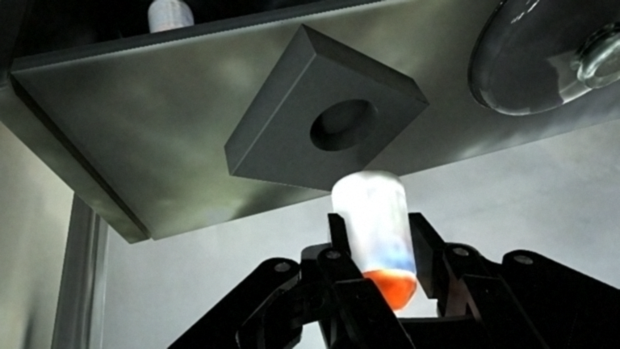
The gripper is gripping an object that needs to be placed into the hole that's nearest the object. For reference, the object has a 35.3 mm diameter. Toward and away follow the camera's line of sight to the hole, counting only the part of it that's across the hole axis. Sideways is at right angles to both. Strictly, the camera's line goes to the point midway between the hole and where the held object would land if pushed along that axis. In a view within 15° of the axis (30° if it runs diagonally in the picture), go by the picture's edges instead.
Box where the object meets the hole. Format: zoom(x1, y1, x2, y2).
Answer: zoom(210, 39, 520, 349)
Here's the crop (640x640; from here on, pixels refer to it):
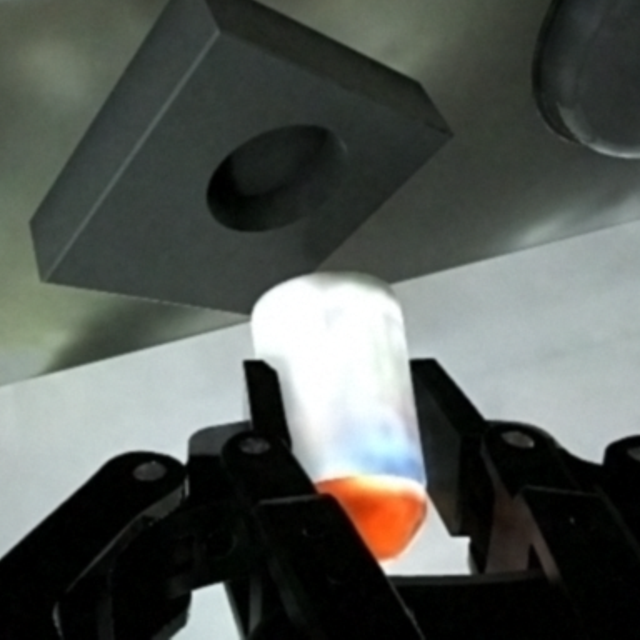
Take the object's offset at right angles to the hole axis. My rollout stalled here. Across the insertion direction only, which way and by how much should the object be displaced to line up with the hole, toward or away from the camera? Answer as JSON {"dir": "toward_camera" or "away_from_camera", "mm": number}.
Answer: {"dir": "toward_camera", "mm": 15}
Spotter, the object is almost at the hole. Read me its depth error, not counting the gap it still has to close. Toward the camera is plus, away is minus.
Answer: -15 mm
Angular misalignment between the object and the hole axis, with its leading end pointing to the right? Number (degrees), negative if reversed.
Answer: +13
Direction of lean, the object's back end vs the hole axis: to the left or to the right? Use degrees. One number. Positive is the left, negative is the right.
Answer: +13
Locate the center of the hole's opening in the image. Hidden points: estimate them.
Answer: (277, 182)
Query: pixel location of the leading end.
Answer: (323, 309)
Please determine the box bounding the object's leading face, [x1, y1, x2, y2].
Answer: [251, 268, 398, 344]
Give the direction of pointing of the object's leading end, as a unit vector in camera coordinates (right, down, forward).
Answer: [-0.04, -0.84, 0.55]
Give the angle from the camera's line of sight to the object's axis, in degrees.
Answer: 60 degrees
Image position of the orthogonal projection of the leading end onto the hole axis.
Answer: (320, 275)
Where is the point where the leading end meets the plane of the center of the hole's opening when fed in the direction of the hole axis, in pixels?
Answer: (283, 219)
